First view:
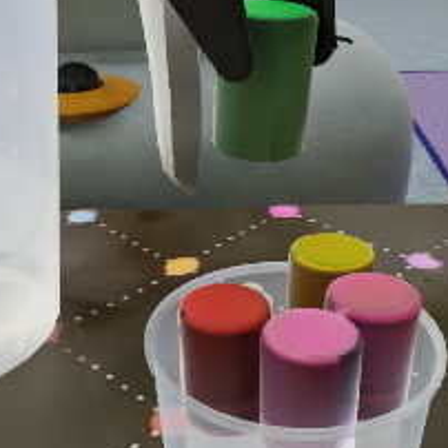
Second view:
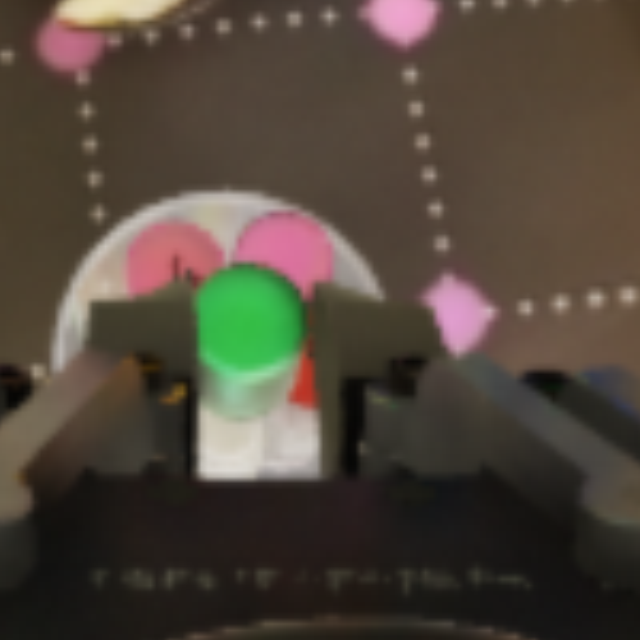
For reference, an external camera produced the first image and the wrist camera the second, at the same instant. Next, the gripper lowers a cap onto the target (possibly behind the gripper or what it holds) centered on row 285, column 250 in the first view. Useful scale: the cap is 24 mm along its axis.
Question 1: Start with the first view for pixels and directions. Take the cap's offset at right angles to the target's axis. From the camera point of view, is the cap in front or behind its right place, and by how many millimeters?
In front, 2 mm
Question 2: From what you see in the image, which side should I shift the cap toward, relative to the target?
The left
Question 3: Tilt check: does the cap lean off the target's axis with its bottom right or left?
Left
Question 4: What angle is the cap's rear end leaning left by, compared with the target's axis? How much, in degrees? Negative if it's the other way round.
-3
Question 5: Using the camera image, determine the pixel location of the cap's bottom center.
[258, 143]
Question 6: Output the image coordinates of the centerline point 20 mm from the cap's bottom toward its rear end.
[266, 30]
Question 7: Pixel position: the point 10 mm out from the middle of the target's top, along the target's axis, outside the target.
[251, 241]
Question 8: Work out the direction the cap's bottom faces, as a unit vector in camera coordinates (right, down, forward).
[-0.02, 0.86, 0.51]
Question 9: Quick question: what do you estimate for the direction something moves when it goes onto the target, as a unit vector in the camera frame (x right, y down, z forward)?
[0.04, 0.89, 0.46]
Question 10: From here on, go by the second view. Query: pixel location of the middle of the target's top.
[228, 416]
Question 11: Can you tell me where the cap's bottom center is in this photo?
[240, 366]
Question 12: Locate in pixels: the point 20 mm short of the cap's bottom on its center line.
[247, 325]
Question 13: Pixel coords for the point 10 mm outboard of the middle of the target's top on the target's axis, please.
[231, 405]
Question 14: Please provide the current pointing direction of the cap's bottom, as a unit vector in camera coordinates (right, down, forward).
[-0.02, 0.44, 0.90]
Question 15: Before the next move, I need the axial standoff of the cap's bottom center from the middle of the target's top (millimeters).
31 mm
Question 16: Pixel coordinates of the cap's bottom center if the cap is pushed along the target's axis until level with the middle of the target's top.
[230, 405]
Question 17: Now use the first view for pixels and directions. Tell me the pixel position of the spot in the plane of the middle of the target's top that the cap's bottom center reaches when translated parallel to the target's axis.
[255, 289]
